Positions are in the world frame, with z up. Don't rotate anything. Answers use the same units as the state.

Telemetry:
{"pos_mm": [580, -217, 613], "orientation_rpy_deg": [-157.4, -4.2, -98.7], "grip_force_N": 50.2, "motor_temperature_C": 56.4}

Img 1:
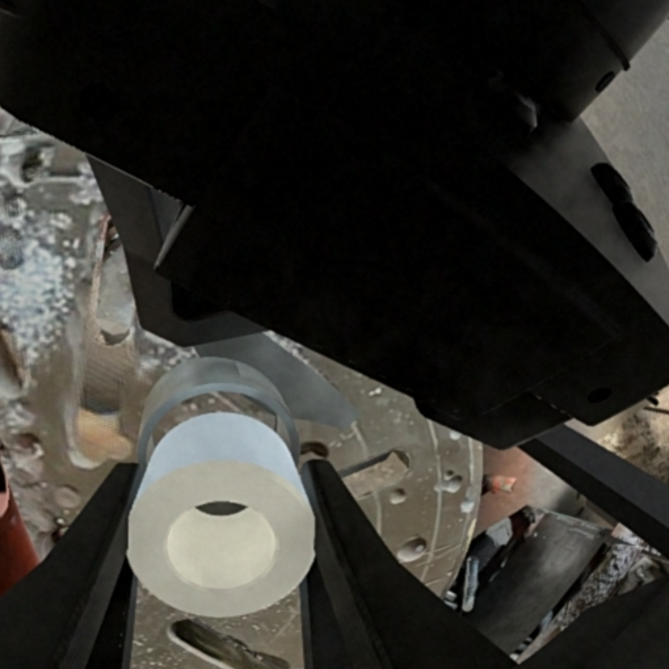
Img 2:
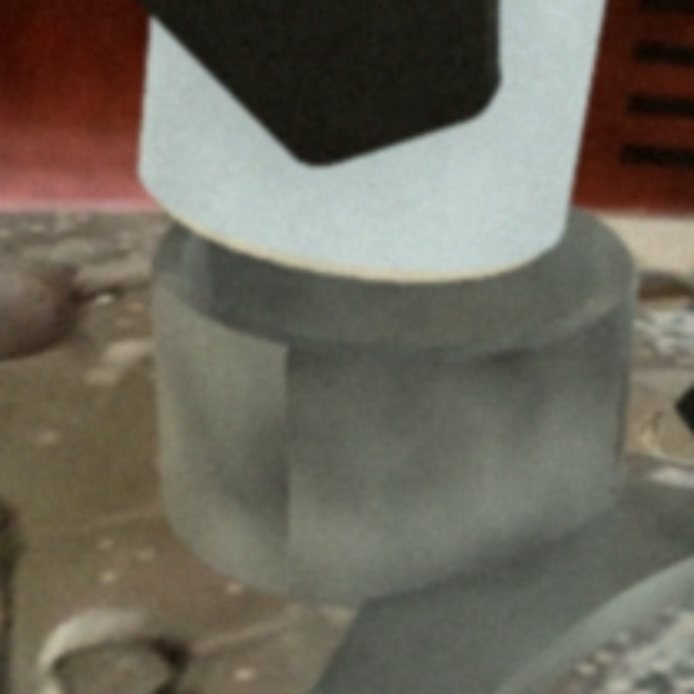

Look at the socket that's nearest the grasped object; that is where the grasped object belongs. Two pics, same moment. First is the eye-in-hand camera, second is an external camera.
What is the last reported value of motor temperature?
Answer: 56.4 C
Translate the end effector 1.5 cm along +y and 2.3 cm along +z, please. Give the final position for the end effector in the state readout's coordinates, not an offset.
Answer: [580, -202, 636]
